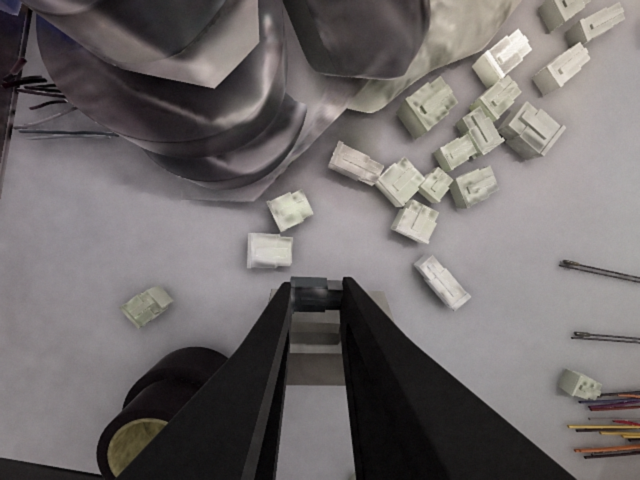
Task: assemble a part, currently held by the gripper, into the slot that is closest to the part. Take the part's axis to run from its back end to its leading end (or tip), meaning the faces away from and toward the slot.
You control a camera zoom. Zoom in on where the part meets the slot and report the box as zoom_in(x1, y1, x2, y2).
zoom_in(260, 260, 360, 360)
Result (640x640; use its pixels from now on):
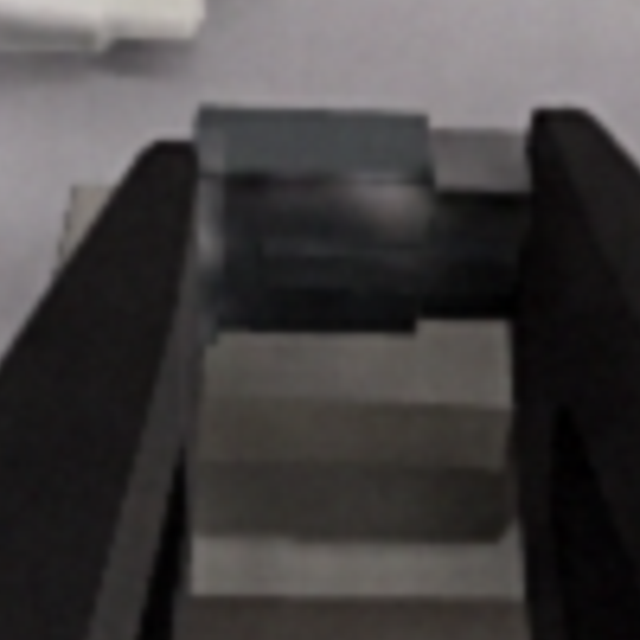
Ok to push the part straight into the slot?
Not yet. Tilt the part's back end 7 degrees closer to the camera, pivoting on its leading end. Then slide it straight in.
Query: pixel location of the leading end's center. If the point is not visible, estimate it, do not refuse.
(356, 306)
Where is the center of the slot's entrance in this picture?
(348, 467)
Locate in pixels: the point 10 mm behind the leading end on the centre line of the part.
(368, 173)
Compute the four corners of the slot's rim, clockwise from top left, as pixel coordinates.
(182, 397), (512, 402), (527, 543), (165, 539)
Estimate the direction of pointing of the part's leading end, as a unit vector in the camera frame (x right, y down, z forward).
[-0.08, 0.88, 0.47]
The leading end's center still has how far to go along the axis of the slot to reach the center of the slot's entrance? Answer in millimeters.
15.7 mm
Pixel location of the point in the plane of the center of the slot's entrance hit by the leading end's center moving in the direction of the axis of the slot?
(346, 461)
